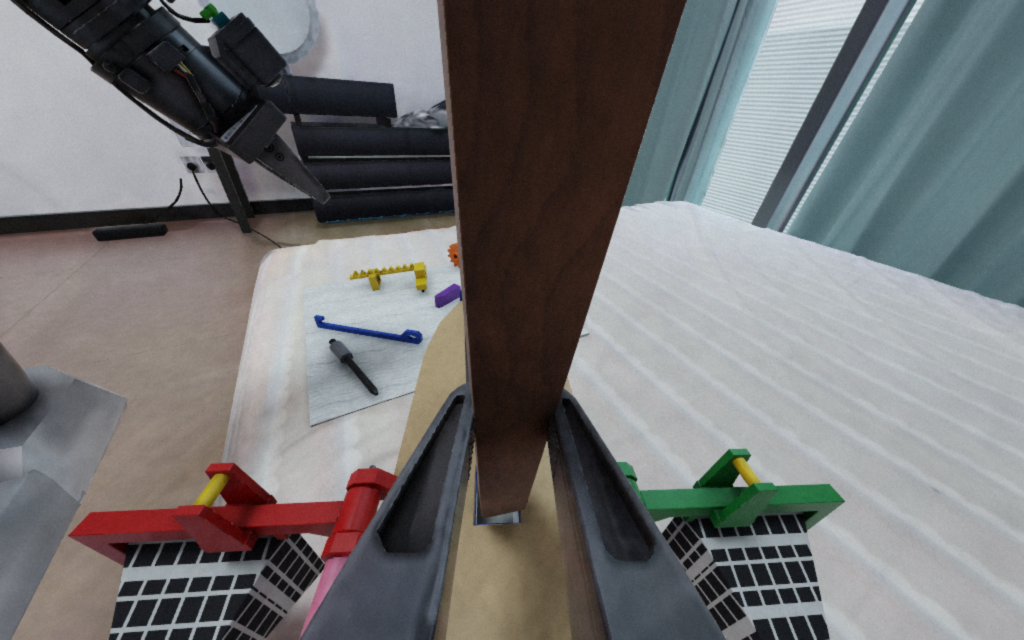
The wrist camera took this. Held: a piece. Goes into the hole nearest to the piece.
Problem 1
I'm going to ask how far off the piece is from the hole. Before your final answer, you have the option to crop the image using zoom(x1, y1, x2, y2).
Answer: zoom(380, 320, 630, 570)
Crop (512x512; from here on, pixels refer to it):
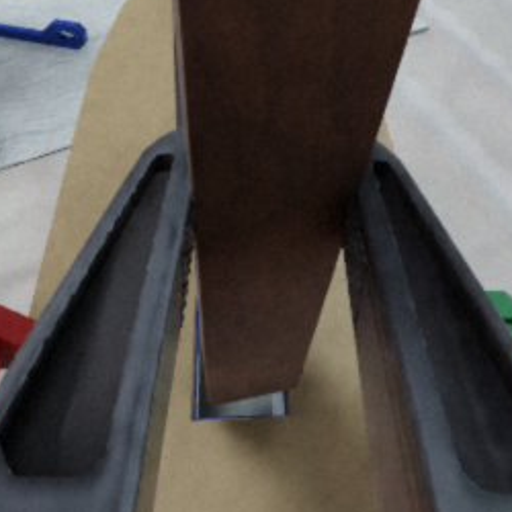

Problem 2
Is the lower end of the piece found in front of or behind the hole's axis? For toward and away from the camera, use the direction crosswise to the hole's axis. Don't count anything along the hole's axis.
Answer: In front

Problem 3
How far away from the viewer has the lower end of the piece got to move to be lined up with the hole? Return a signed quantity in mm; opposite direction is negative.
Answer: 3

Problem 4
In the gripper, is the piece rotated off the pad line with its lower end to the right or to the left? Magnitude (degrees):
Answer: 0 degrees

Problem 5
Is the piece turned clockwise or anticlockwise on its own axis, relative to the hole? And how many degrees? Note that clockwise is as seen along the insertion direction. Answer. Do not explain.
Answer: Anticlockwise, 8 degrees

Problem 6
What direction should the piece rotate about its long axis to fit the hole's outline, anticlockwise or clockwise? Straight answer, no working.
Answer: Clockwise

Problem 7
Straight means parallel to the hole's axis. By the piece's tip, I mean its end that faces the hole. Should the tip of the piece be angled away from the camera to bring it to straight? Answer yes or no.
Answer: no

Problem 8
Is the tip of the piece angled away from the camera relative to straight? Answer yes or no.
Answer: yes

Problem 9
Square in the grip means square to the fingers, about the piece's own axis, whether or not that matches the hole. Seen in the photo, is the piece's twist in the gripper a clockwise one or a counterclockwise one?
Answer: It's a counterclockwise twist.

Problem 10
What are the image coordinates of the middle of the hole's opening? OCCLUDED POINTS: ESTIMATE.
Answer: x=239, y=353

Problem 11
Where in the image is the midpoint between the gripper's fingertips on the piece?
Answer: x=268, y=158

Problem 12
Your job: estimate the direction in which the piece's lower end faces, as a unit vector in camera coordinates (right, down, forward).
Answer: [-0.05, 0.69, 0.72]

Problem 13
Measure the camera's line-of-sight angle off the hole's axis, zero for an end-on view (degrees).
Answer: 26 degrees

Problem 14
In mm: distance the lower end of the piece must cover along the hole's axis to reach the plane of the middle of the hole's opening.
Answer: 8 mm

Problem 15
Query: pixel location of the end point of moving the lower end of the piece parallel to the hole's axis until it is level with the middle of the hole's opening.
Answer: x=244, y=366

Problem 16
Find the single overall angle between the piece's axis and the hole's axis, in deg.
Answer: 11 degrees
